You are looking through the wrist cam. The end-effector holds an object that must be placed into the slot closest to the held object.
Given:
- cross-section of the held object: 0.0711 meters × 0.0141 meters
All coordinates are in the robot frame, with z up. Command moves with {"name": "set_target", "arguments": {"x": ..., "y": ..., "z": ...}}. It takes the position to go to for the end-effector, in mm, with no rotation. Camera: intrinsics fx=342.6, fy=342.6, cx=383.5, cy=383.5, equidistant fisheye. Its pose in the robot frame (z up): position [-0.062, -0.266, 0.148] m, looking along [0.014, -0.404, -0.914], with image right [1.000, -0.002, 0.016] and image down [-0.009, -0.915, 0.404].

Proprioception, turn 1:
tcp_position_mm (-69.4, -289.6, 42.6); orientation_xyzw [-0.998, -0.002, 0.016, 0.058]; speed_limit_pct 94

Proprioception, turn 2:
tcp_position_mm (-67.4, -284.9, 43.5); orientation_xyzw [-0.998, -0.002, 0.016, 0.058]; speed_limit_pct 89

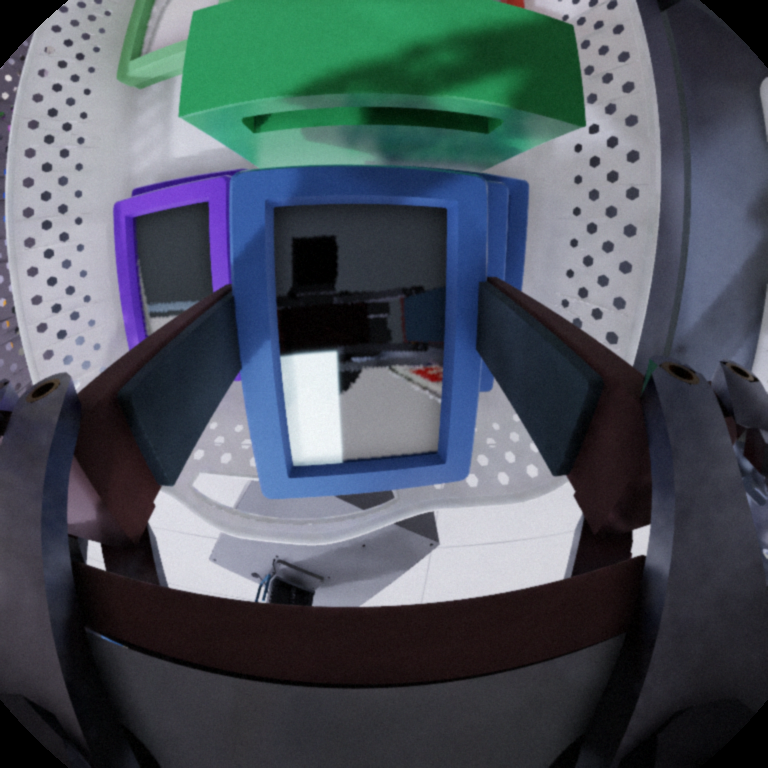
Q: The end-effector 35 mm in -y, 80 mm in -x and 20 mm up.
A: {"name": "set_target", "arguments": {"x": -147.4, "y": -319.9, "z": 63.5}}
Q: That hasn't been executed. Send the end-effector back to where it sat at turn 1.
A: {"name": "set_target", "arguments": {"x": -69.4, "y": -289.6, "z": 42.6}}
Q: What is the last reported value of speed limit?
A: 89%
